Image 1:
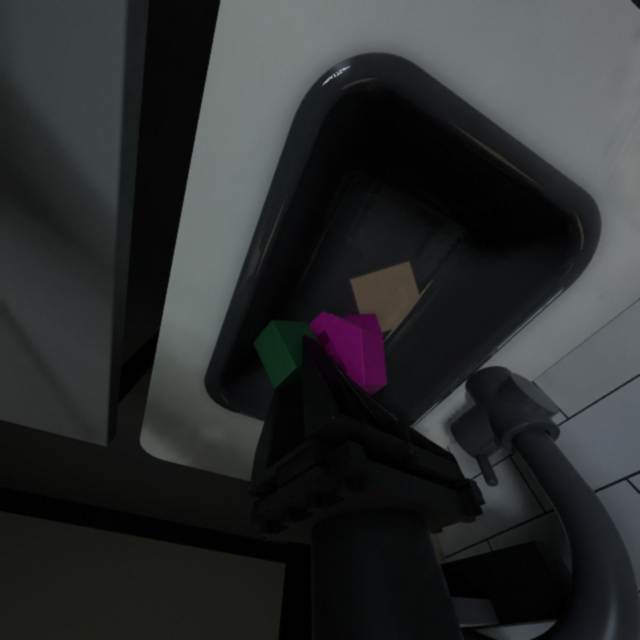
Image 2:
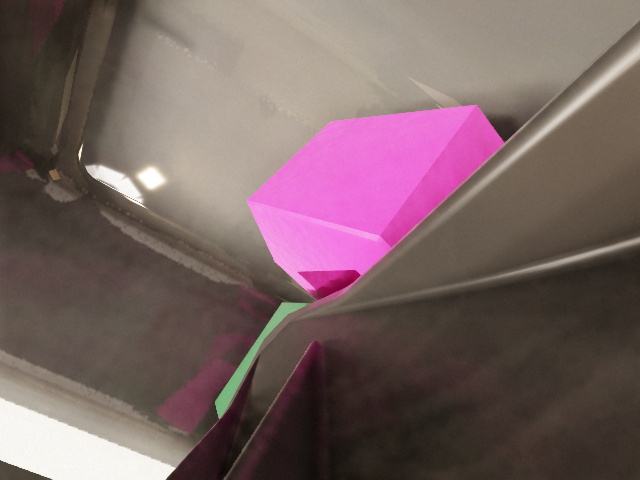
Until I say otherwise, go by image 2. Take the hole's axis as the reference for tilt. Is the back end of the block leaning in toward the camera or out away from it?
toward

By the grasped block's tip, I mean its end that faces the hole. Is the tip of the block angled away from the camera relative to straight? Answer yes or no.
yes

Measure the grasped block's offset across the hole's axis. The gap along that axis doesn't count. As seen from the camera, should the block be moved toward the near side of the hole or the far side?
near

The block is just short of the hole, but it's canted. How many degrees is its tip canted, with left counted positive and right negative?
+6°

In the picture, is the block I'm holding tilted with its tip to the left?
Yes

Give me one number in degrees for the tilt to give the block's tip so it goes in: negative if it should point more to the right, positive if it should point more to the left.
-6°
